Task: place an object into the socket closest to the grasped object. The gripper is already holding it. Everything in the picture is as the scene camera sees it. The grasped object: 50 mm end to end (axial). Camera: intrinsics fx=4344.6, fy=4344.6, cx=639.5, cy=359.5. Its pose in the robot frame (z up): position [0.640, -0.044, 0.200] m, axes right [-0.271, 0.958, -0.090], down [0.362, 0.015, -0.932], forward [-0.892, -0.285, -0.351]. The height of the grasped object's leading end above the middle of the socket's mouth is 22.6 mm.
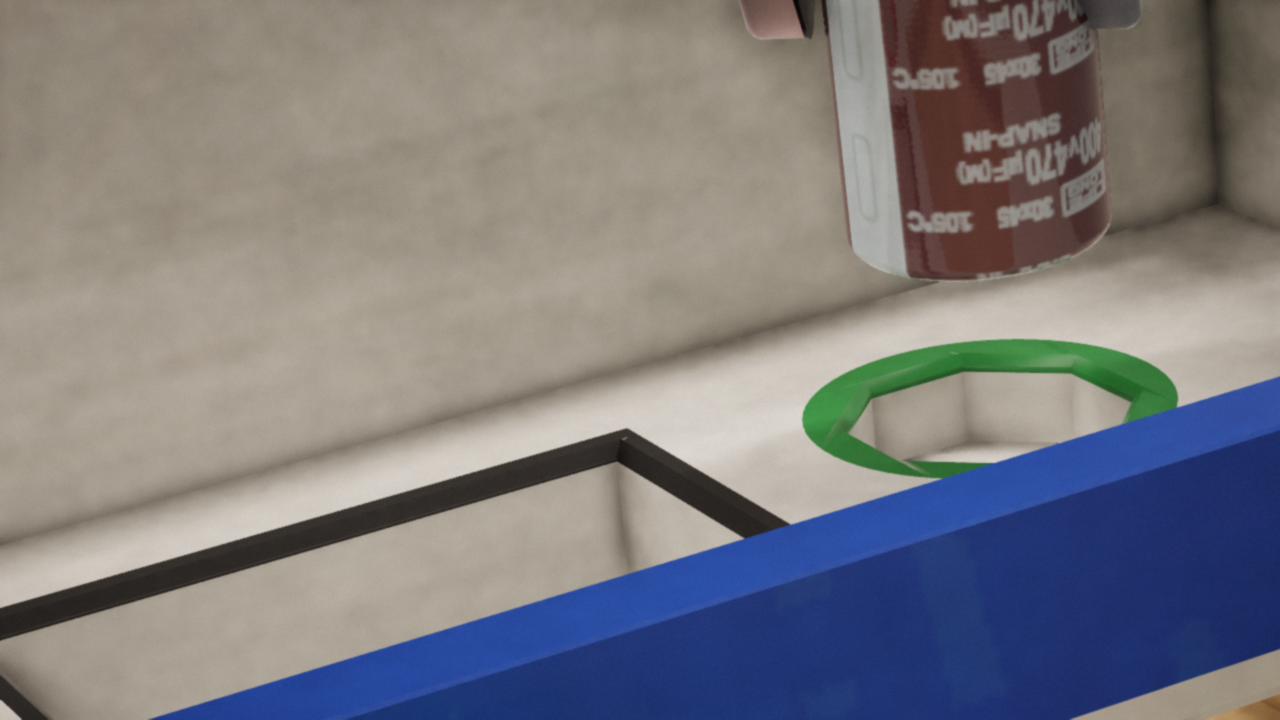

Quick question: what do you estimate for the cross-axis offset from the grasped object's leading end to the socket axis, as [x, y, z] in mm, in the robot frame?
[-3.8, -1.3, 0.0]
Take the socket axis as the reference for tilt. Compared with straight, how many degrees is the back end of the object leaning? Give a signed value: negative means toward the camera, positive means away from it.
-2°
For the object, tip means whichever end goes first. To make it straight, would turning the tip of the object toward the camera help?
Yes
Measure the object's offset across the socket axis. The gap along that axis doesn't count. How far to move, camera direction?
4.0 mm away from the camera.
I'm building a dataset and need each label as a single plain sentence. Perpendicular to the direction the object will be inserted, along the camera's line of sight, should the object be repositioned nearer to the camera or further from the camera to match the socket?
It should be repositioned further from the camera.
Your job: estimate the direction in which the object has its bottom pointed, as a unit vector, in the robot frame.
[-0.04, 0.02, -1.00]
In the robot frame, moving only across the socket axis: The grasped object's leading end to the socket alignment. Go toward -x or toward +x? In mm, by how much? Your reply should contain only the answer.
3.8 mm -x
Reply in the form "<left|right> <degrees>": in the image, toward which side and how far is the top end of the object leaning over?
left 2
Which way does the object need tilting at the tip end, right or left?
Left
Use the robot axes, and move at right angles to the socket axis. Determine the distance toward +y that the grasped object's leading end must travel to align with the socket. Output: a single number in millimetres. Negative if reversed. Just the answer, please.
-1.3
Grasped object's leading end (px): x=980, y=235
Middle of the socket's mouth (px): x=988, y=406
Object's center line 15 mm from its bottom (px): x=968, y=112
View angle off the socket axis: 68°
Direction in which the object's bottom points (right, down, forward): [0.12, 0.92, 0.38]
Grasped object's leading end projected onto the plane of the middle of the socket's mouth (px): x=992, y=418
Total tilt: 3°
